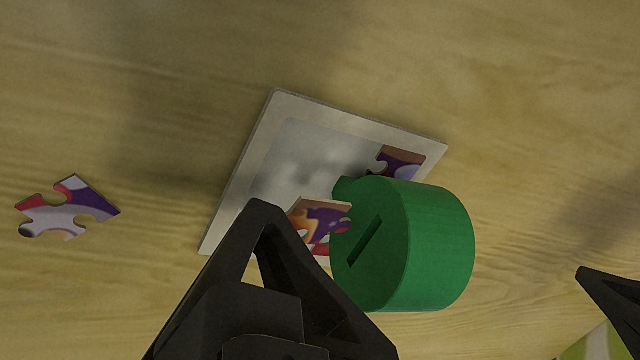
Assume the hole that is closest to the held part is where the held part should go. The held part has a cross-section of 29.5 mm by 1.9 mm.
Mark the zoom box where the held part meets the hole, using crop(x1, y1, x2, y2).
crop(200, 130, 390, 320)
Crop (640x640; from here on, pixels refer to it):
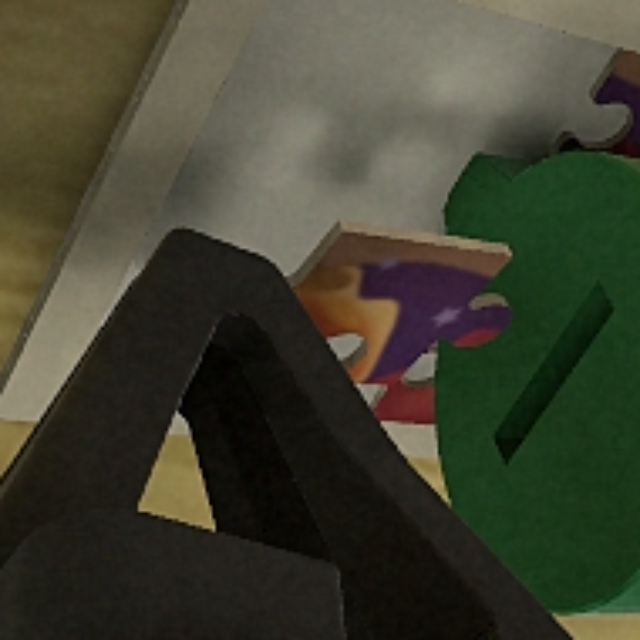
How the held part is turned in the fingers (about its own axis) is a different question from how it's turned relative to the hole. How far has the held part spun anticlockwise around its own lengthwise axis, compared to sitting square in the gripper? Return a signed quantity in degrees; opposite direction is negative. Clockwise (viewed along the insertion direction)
-0.2
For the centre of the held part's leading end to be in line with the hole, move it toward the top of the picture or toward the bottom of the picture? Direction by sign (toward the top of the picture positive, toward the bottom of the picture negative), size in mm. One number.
-6.9
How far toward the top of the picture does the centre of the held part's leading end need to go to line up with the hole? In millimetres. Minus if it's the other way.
-6.9
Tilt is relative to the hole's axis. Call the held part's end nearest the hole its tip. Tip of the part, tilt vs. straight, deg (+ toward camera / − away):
-11.0°
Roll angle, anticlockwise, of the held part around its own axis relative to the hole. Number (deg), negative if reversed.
-5.1
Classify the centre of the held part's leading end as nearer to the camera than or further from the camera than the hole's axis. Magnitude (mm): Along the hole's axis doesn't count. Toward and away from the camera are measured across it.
3.6 mm further
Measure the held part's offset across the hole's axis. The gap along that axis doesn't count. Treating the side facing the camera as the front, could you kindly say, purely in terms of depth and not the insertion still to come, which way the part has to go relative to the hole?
Toward the front
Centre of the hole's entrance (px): (550, 376)
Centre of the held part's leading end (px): (502, 323)
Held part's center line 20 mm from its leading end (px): (397, 312)
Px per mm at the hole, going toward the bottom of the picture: 7.0
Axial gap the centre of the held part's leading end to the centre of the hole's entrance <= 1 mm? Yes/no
No
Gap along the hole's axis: 6.6 mm
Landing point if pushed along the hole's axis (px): (539, 327)
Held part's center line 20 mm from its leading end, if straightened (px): (381, 311)
